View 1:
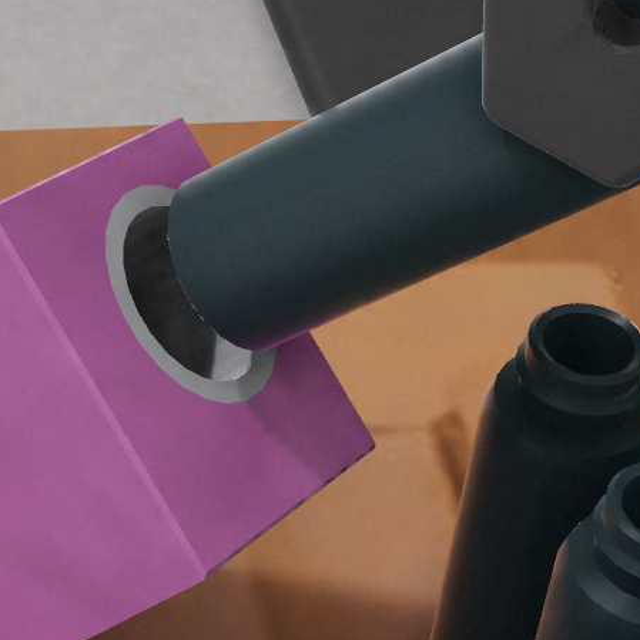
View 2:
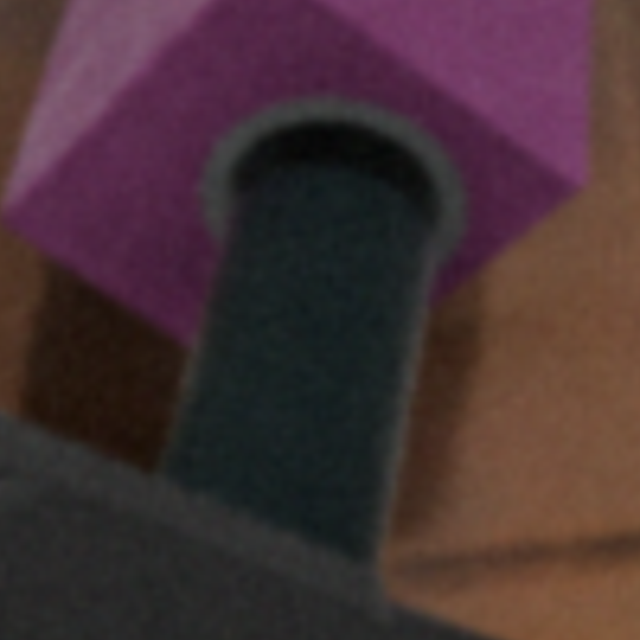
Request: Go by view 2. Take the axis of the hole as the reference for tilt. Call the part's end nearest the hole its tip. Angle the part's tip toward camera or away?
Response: away

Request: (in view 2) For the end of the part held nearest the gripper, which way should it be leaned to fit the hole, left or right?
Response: right

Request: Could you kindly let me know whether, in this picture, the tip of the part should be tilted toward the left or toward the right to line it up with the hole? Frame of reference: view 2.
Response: The tip should be tilted toward the left.

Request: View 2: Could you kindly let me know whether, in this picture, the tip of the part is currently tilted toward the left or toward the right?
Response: The tip is tilted toward the right.
